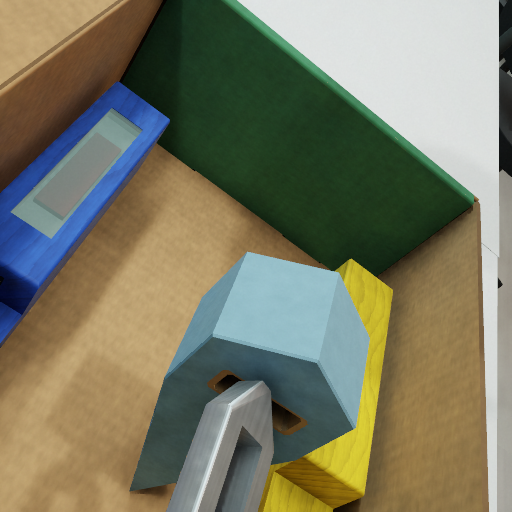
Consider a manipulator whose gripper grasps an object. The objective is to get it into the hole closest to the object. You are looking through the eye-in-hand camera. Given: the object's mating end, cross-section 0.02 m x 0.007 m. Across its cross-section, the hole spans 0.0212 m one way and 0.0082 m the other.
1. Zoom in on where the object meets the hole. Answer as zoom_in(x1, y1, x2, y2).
zoom_in(140, 222, 430, 512)
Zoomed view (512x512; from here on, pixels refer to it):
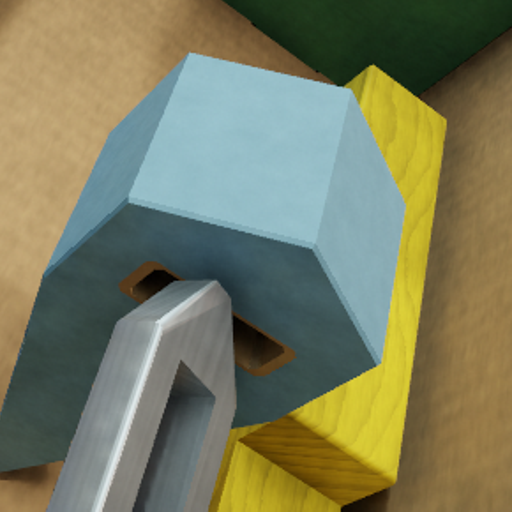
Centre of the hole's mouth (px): (207, 320)
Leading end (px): (203, 286)
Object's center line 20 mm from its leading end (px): (154, 438)
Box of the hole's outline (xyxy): [126, 266, 288, 371]
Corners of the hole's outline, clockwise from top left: (126, 291), (158, 266), (288, 350), (252, 371)
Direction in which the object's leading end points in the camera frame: [0.28, -0.73, 0.63]
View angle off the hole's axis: 56°
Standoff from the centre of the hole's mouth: 1.6 mm
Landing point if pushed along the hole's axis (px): (206, 276)
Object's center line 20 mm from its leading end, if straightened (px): (157, 427)
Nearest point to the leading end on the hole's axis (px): (204, 330)
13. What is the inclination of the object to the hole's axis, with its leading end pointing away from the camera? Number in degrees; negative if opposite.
-8
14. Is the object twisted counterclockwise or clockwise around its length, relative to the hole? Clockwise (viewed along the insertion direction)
Clockwise
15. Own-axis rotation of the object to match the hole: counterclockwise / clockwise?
Counterclockwise
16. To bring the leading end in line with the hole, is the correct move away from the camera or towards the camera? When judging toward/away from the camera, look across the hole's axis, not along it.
Away
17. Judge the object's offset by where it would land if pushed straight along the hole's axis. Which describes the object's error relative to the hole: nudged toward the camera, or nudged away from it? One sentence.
It's nudged toward the camera.
